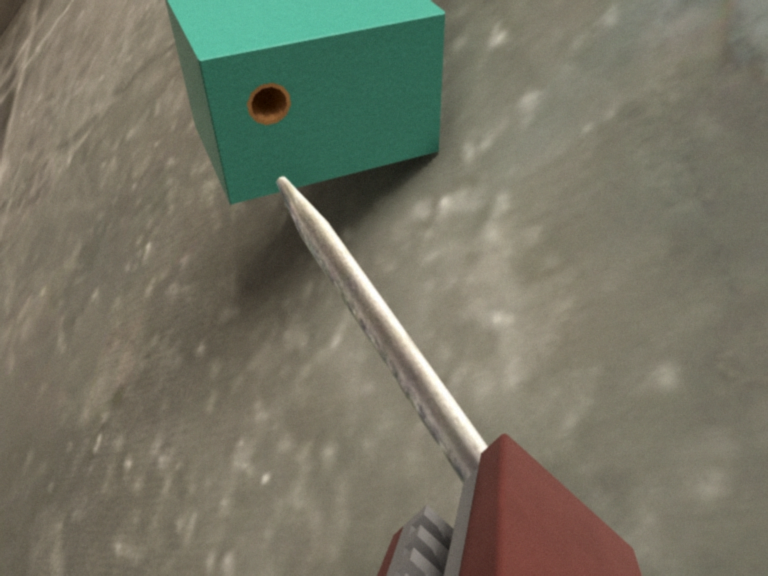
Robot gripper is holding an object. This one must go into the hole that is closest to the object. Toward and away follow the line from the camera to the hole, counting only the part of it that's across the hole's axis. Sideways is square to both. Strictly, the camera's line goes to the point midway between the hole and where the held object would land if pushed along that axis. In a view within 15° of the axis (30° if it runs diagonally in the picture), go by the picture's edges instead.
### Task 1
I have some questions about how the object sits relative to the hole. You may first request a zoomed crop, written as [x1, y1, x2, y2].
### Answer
[110, 60, 360, 310]
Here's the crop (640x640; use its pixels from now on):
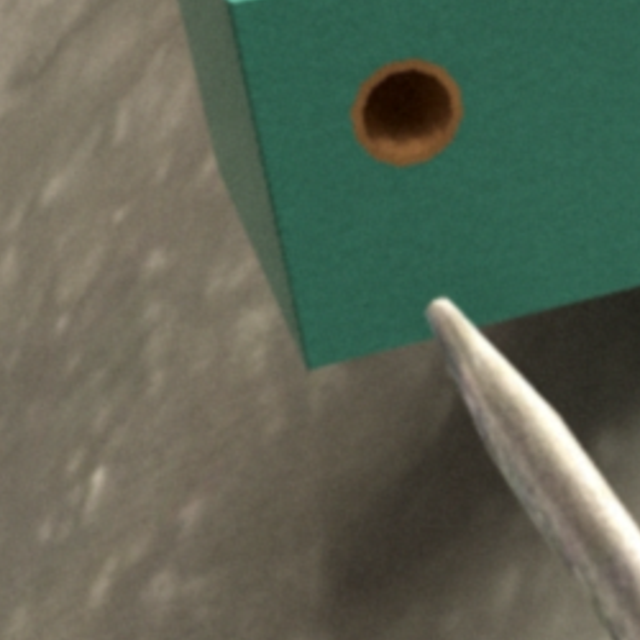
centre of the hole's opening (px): (407, 113)
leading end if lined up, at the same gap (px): (515, 284)
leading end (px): (438, 310)
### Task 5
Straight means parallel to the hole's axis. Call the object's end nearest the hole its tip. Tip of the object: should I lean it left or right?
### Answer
Right.
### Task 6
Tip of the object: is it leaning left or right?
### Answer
Left.
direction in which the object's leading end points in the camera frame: [-0.49, -0.67, 0.56]
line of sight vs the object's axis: 43.5 deg
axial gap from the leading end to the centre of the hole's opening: 27.0 mm
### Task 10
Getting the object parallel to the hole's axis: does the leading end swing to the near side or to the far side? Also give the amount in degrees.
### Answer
far side, 7.6 deg
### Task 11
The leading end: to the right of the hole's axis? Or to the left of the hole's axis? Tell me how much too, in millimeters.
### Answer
left, 5.6 mm
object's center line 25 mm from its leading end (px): (601, 545)
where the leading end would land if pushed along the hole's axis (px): (340, 134)
